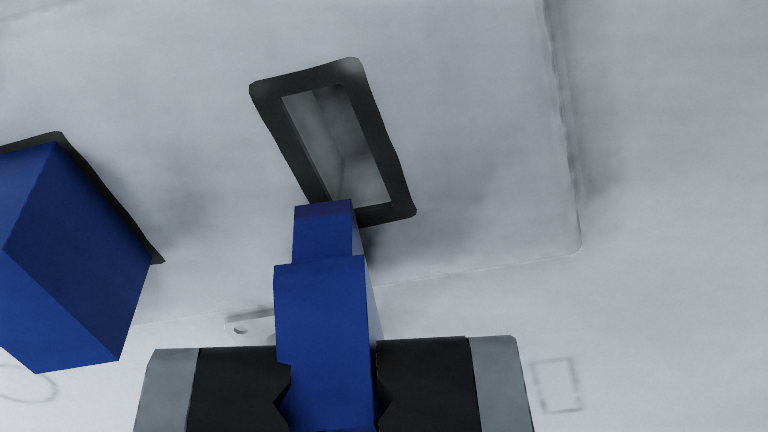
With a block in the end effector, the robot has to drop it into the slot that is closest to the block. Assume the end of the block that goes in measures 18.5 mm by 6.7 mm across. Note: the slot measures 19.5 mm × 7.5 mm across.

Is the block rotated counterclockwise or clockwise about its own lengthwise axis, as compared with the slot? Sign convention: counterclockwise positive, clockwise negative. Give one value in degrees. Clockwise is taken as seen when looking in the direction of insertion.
-9

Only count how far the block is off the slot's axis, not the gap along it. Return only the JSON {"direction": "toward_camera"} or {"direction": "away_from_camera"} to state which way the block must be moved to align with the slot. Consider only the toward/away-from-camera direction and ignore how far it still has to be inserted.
{"direction": "toward_camera"}

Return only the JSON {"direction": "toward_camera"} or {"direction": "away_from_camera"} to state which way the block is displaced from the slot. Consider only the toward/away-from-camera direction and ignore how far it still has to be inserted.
{"direction": "away_from_camera"}

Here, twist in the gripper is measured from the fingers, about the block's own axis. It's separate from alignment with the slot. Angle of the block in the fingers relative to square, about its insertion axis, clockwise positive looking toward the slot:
-7°

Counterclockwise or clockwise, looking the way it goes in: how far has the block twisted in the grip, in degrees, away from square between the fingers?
counterclockwise, 7 degrees

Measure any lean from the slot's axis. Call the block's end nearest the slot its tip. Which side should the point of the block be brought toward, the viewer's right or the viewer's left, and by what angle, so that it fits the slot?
The viewer's right, 4°

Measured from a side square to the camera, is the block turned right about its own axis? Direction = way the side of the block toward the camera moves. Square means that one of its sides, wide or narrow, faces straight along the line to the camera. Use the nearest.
No
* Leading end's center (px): (336, 252)
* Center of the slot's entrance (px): (339, 155)
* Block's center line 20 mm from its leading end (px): (336, 397)
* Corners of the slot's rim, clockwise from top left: (276, 97), (343, 82), (394, 206), (337, 217)
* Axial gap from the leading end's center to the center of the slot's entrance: 3.3 mm
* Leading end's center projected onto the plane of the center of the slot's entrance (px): (338, 232)
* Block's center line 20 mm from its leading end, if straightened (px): (323, 396)
